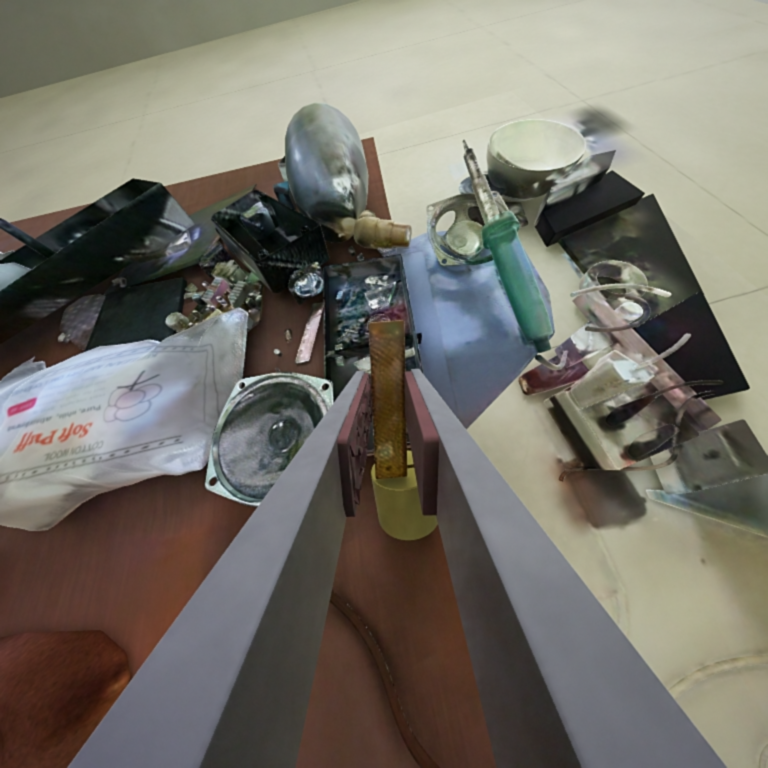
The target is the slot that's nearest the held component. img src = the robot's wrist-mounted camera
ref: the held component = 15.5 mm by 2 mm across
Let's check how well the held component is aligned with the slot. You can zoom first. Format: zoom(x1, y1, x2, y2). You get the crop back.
zoom(300, 330, 480, 510)
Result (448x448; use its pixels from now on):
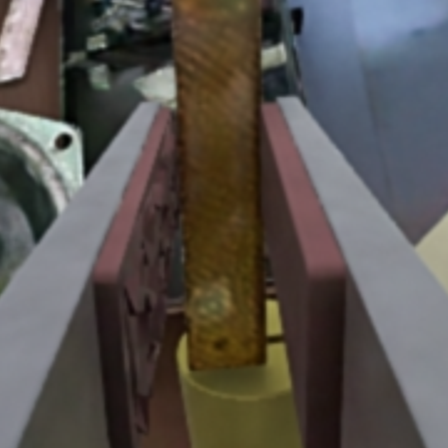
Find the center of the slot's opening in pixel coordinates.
(255, 341)
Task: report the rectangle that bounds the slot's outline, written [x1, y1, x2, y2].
[216, 332, 295, 350]
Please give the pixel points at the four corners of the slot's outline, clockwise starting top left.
(216, 342), (293, 332), (295, 341), (216, 350)
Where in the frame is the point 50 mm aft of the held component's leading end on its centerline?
(217, 121)
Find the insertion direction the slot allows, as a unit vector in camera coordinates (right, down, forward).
[0.14, 0.96, 0.22]
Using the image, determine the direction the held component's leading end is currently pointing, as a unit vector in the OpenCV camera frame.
[0.04, 0.96, 0.29]
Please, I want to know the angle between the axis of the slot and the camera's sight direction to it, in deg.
56°
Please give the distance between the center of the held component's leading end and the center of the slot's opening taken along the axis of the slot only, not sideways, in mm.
1 mm
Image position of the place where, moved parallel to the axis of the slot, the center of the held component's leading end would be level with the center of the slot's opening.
(227, 373)
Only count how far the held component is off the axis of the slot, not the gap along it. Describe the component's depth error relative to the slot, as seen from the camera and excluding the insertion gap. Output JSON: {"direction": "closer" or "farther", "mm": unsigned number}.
{"direction": "closer", "mm": 9}
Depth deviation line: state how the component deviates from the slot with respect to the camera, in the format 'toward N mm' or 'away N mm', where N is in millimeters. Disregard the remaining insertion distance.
toward 9 mm
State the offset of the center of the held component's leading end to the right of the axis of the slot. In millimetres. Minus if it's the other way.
-6
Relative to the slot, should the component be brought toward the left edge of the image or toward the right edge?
It should be brought toward the right edge.
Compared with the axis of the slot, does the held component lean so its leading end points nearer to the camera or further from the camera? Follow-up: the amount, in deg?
further, 4°
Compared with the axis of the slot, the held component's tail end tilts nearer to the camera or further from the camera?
nearer
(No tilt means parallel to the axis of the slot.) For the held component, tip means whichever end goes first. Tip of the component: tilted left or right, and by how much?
Left by 5°
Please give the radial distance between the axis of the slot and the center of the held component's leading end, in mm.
11 mm
